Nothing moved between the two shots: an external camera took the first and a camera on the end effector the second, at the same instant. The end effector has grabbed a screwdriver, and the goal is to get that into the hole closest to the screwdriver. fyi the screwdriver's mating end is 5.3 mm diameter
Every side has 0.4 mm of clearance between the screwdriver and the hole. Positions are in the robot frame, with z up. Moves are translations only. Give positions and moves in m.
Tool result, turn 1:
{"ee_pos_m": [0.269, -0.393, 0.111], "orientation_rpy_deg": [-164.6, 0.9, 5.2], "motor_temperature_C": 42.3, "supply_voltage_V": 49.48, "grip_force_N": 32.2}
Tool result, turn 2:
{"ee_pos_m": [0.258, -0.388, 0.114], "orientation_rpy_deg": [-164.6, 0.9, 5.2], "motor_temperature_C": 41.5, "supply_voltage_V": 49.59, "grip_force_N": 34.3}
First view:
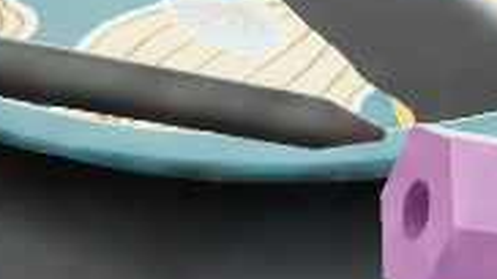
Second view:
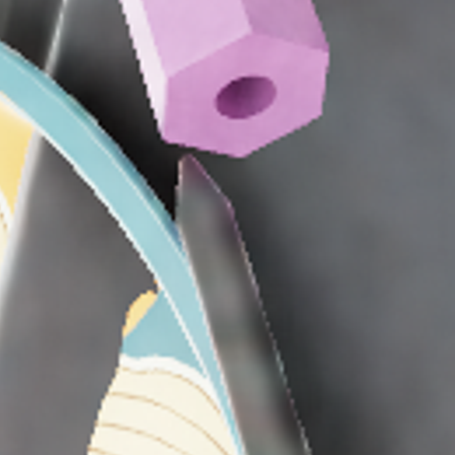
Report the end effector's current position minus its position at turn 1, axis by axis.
[-0.011, 0.005, 0.003]
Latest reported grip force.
34.3 N
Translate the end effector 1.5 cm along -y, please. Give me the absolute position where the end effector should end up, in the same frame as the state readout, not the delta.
[0.258, -0.403, 0.114]
